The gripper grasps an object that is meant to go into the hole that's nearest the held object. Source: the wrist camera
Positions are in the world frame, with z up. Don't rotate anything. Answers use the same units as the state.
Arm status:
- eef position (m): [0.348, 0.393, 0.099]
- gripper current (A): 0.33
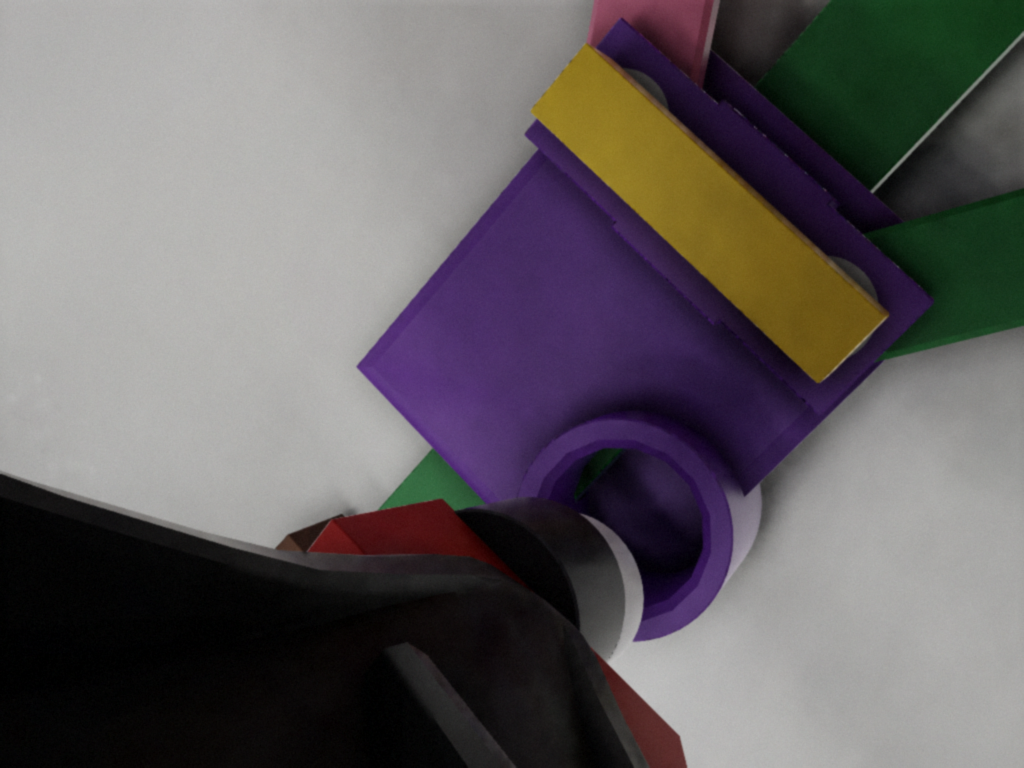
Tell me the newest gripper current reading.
0.33 A
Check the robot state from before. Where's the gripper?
[0.348, 0.393, 0.099]
